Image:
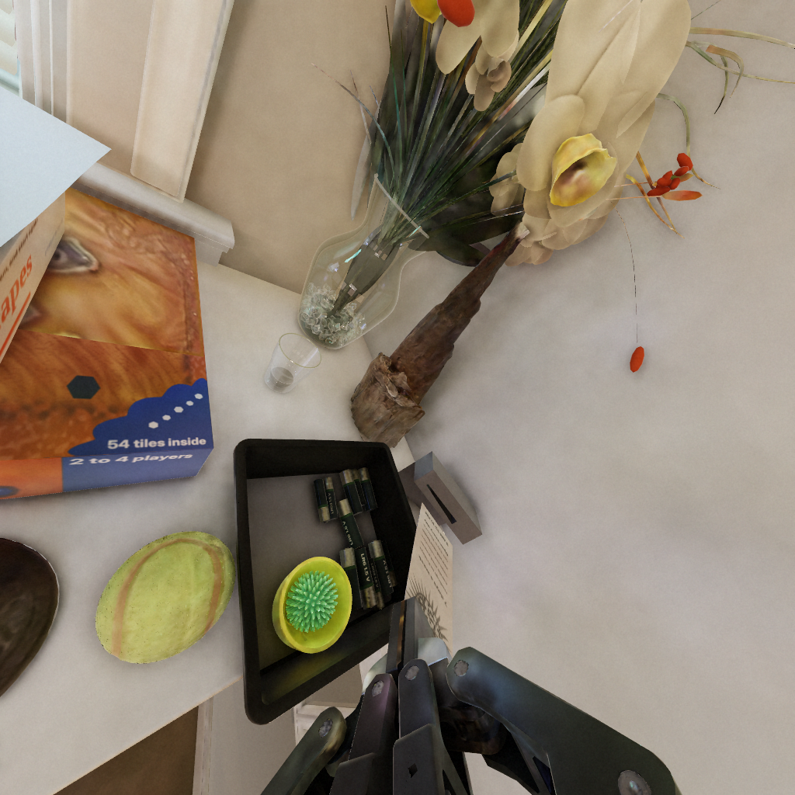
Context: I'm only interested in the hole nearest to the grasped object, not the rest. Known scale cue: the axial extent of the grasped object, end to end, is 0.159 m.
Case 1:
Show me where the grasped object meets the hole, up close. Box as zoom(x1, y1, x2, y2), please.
zoom(310, 370, 690, 750)
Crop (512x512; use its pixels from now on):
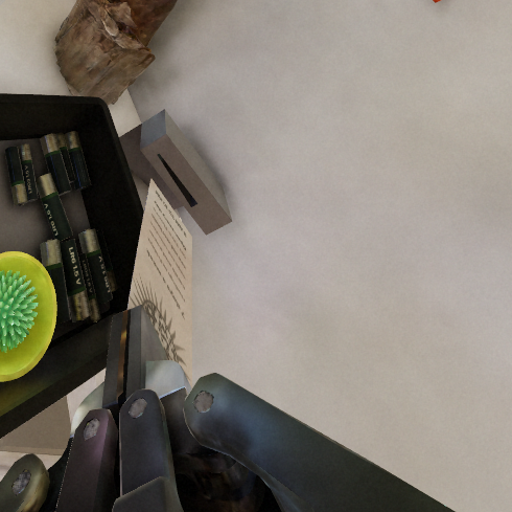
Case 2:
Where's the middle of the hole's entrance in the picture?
[177, 179]
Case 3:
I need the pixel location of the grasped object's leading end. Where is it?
[171, 207]
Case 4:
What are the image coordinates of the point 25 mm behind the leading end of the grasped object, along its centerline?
[170, 223]
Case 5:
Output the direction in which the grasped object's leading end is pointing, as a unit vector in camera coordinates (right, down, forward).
[0.17, 0.01, 0.99]
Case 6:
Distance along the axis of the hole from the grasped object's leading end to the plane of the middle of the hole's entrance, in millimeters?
32.0 mm
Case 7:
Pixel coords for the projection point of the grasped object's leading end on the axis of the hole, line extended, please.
[180, 205]
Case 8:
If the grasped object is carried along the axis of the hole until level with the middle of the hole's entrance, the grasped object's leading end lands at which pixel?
[169, 181]
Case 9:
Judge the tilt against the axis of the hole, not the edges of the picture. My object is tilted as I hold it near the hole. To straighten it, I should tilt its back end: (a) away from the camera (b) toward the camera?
a
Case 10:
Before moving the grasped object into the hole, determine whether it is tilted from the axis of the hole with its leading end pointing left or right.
Right
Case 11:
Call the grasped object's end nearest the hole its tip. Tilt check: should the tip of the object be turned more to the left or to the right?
left
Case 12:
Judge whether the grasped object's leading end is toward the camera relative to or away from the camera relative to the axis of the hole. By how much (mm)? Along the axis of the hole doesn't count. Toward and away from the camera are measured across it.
1.5 mm away
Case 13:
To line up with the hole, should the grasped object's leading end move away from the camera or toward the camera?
Toward
